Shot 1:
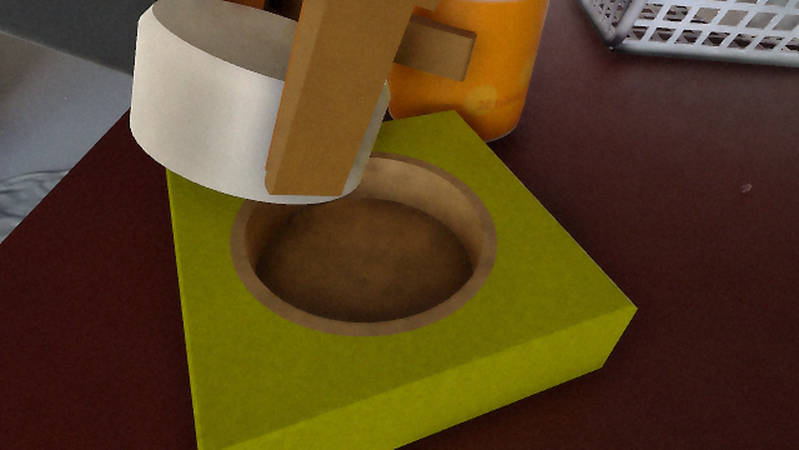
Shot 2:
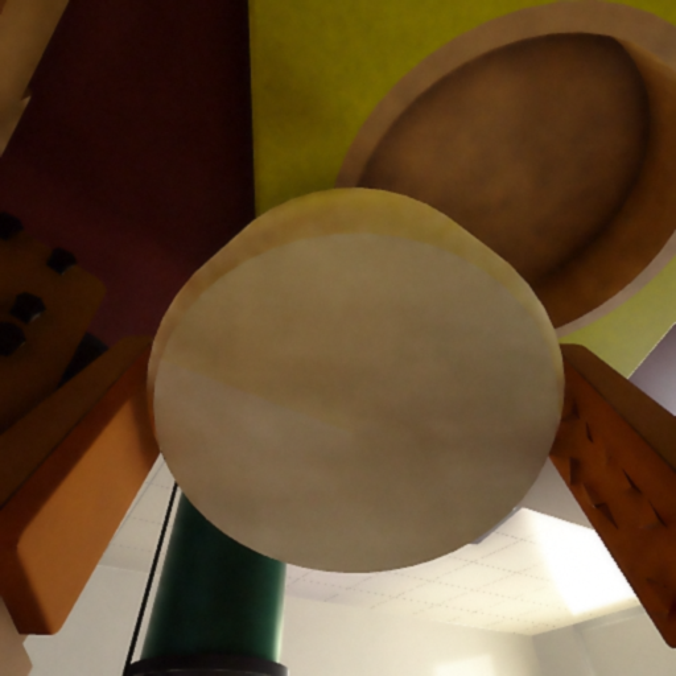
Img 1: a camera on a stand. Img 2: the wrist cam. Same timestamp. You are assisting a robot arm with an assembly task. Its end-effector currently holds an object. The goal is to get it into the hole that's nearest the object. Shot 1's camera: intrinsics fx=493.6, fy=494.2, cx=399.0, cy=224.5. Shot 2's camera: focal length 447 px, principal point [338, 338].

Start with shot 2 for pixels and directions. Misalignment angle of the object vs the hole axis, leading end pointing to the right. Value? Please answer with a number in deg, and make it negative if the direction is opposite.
-5

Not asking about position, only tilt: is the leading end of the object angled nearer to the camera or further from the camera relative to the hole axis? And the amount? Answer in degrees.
20 degrees further

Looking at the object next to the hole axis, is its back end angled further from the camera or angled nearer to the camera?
Nearer

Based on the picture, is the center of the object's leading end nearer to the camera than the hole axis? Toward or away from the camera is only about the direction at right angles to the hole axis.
No

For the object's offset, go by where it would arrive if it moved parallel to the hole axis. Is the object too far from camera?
Yes

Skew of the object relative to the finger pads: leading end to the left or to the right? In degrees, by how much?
0 degrees
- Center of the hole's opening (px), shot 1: [366, 225]
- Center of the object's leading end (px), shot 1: [256, 141]
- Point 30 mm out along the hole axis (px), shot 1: [367, 106]
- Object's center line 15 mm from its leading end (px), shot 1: [270, 79]
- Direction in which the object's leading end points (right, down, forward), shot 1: [-0.35, 0.80, 0.49]
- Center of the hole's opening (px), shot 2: [512, 229]
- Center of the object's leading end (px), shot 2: [351, 349]
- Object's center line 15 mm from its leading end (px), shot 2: [353, 396]
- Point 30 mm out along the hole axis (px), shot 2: [591, 370]
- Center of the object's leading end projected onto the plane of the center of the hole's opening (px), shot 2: [349, 306]
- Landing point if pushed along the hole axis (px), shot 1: [262, 179]

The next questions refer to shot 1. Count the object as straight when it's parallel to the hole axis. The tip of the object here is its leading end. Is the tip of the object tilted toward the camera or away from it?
toward

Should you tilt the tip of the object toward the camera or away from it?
away
